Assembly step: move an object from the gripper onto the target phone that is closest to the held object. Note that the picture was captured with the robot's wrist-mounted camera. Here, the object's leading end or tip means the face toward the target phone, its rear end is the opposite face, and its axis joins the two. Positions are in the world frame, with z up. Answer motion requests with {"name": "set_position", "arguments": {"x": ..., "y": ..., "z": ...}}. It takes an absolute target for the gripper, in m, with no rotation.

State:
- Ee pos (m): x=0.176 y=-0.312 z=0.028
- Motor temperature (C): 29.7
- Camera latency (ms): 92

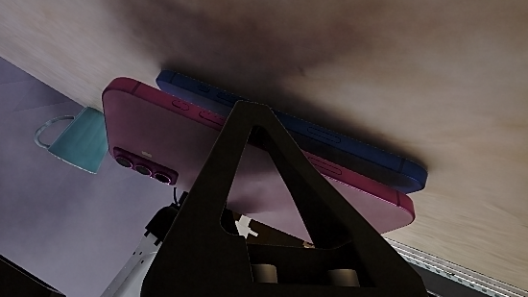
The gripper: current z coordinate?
0.028 m
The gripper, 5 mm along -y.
{"name": "set_position", "arguments": {"x": 0.176, "y": -0.317, "z": 0.028}}
